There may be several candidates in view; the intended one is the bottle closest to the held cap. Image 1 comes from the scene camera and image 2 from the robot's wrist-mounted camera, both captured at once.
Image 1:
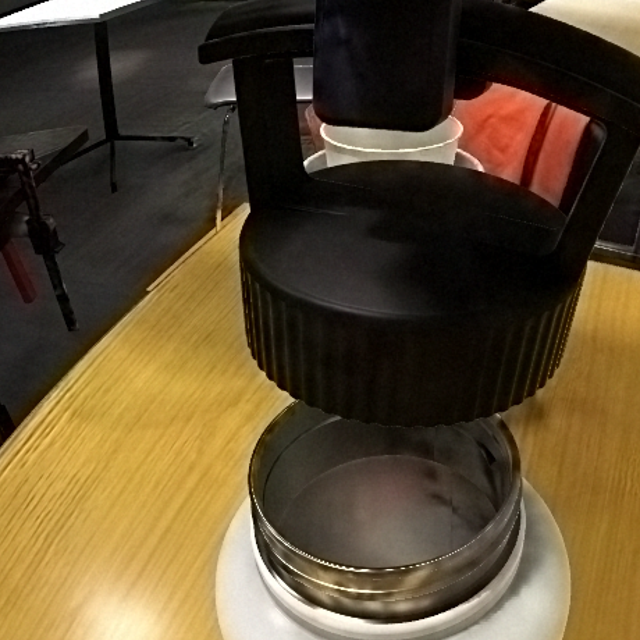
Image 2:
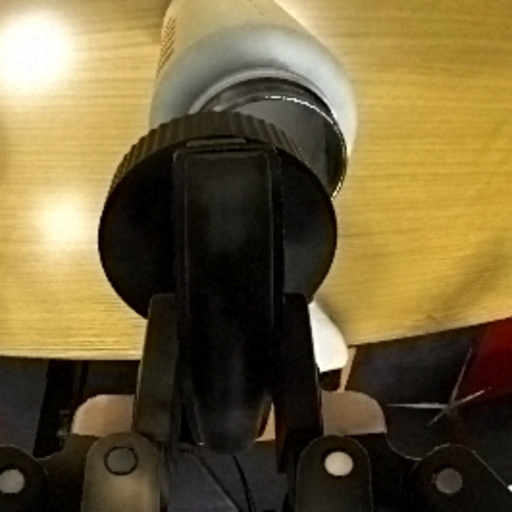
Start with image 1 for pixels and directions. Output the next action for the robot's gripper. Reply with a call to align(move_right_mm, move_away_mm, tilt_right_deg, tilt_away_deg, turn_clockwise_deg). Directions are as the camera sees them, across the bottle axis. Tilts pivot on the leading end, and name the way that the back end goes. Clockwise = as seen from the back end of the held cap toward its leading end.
align(-6.0, -20.1, -4, 1, 0)
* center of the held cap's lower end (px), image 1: (406, 320)
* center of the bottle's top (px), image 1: (383, 458)
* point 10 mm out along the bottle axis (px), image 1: (380, 423)
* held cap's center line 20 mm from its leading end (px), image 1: (414, 236)
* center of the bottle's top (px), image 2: (269, 172)
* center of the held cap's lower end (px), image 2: (215, 211)
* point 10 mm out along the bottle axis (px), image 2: (274, 186)
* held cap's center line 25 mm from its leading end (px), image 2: (219, 257)
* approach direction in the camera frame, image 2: [-0.04, -0.46, 0.88]
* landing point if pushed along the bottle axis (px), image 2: (211, 179)
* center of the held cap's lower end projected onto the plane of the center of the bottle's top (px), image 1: (407, 395)
